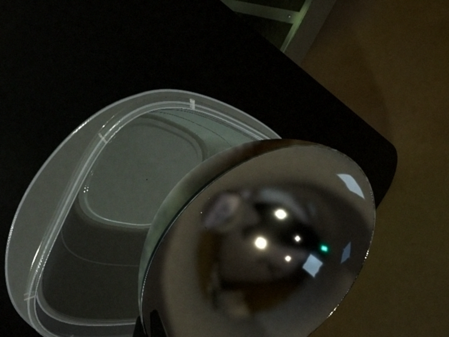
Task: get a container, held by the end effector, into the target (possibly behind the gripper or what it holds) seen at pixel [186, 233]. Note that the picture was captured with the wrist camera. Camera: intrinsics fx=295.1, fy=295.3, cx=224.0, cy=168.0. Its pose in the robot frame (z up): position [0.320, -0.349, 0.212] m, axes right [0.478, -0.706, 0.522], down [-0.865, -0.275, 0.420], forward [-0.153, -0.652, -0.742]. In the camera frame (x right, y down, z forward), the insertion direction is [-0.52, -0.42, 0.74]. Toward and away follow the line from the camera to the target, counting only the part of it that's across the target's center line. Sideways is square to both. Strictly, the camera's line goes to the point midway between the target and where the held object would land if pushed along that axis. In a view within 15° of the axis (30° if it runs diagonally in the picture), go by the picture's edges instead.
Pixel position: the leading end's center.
[223, 211]
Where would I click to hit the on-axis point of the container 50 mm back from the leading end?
[265, 259]
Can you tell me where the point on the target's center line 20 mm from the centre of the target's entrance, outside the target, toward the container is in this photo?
[201, 254]
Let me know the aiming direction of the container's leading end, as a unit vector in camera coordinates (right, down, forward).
[-0.42, -0.35, 0.84]
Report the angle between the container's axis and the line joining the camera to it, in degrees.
39°
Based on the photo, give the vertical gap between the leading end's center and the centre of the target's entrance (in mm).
3.6 mm
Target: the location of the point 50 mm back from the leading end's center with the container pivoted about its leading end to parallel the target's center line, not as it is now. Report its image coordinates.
[274, 263]
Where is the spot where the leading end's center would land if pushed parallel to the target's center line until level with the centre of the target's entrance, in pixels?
[220, 208]
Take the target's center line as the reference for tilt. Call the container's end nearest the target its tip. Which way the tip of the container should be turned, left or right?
It should be turned to the left.
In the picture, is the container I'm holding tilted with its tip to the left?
No
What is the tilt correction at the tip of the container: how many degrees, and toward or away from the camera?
8° toward the camera
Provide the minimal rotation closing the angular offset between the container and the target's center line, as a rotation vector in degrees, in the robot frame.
[9, -1, 0]
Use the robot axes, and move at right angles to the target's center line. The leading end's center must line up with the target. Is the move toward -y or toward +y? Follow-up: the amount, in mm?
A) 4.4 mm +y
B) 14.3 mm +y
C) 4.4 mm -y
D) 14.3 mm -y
B
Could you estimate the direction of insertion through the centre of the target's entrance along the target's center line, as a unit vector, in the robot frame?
[0.00, 0.00, -1.00]
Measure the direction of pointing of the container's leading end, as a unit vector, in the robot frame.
[-0.02, -0.15, -0.99]
